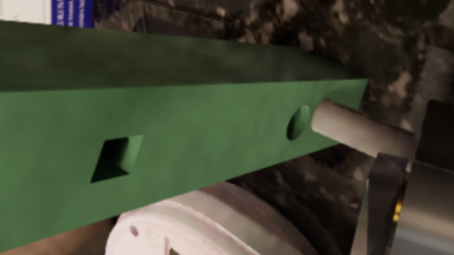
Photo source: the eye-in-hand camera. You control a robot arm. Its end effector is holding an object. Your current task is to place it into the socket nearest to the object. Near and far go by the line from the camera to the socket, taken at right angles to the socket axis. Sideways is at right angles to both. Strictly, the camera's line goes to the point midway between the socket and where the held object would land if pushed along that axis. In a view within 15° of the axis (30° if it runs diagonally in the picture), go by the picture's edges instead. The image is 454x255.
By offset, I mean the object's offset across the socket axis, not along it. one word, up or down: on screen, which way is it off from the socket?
up
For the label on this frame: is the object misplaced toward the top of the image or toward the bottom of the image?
Top
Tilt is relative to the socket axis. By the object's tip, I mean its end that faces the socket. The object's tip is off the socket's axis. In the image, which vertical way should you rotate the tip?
Up
